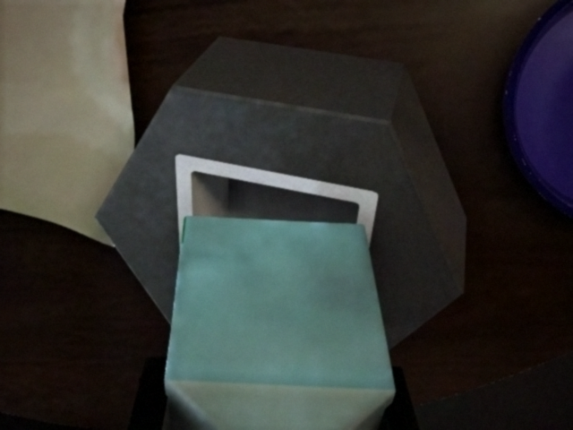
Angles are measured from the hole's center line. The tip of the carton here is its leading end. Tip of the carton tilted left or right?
Left
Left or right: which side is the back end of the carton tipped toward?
Right
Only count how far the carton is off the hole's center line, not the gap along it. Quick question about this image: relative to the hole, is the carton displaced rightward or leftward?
It's displaced rightward.
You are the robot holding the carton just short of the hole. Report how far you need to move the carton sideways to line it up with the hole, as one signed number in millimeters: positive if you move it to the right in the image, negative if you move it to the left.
-3.0 mm
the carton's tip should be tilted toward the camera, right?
no
